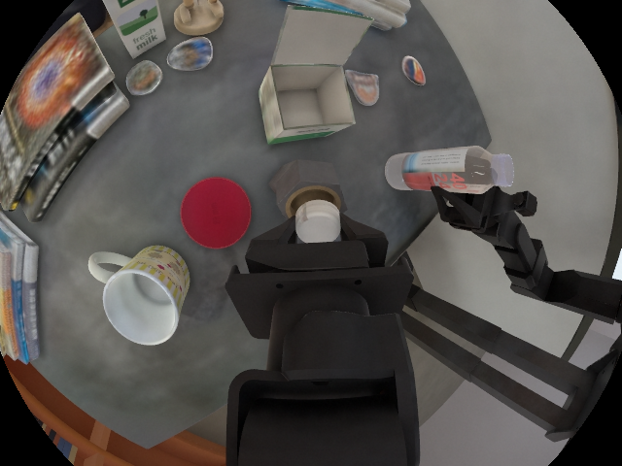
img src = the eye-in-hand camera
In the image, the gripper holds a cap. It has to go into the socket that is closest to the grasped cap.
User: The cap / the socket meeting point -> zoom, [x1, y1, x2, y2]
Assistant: [270, 150, 370, 250]
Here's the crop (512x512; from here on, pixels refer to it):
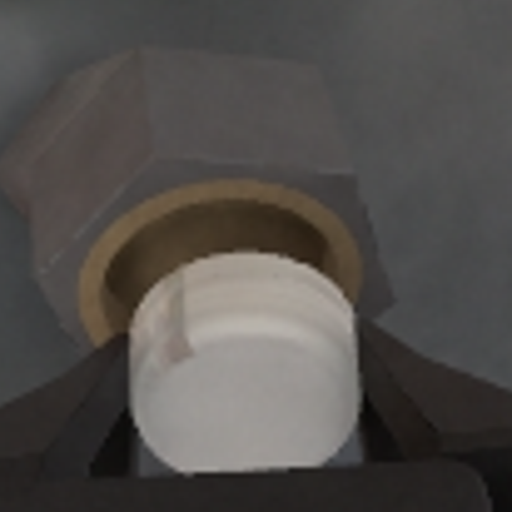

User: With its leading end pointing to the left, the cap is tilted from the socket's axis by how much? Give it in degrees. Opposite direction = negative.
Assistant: -6

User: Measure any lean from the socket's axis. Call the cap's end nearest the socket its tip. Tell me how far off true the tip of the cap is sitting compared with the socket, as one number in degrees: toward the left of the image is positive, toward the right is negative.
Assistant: -6°

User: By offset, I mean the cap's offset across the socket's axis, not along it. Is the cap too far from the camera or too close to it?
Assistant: Too far from the camera, by 2.2 mm.

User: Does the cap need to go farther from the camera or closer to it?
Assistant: Closer to the camera, by 2.2 mm.
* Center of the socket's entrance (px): (221, 292)
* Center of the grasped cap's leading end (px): (243, 338)
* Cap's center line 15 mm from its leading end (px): (245, 394)
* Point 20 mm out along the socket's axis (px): (234, 369)
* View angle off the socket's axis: 44 degrees
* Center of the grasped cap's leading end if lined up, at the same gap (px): (228, 332)
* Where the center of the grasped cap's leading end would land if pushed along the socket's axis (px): (236, 298)
